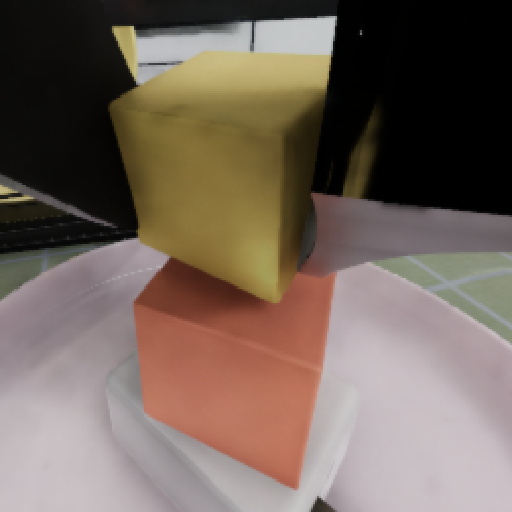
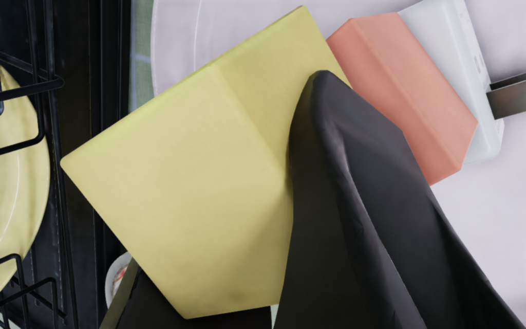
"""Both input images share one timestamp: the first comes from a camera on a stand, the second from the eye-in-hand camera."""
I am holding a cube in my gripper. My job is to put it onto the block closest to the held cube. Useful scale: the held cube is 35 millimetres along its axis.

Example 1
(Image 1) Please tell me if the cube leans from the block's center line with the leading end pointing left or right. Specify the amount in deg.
4° right

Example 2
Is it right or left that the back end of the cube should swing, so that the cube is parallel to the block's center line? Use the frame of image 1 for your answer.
Right

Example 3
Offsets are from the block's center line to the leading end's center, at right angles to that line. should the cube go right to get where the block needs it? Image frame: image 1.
yes

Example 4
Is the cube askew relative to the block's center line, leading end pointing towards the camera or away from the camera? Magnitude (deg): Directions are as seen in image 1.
11° away

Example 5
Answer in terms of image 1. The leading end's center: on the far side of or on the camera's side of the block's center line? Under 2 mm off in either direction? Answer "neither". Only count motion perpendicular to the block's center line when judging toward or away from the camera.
Far side

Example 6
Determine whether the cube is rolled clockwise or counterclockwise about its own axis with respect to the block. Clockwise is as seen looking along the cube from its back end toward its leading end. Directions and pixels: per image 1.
Clockwise

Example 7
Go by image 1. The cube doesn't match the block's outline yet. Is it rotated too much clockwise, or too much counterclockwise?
It's rotated too much clockwise.

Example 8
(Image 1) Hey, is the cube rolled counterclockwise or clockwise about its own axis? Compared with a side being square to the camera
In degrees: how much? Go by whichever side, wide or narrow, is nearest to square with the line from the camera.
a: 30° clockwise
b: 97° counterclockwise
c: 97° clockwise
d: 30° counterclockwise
a

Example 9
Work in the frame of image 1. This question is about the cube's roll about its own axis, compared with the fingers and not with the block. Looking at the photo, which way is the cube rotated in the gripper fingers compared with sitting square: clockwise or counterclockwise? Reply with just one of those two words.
clockwise

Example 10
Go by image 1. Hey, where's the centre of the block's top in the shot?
(243, 274)

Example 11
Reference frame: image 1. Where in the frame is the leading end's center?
(238, 224)

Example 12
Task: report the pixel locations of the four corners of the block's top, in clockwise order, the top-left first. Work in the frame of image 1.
(198, 220), (340, 250), (324, 370), (130, 302)

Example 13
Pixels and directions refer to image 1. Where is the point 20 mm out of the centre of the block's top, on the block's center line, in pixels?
(248, 190)

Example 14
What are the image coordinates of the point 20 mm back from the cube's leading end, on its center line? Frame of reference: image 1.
(236, 149)

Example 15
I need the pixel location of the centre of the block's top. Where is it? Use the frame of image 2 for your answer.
(335, 142)

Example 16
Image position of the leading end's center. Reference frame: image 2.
(279, 121)

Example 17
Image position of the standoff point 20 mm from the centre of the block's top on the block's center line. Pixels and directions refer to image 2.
(293, 175)

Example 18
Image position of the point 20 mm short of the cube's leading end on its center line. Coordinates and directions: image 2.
(237, 169)

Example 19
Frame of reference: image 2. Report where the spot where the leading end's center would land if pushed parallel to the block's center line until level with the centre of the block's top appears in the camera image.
(292, 114)

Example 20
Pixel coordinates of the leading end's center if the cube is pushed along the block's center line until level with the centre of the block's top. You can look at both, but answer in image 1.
(237, 245)
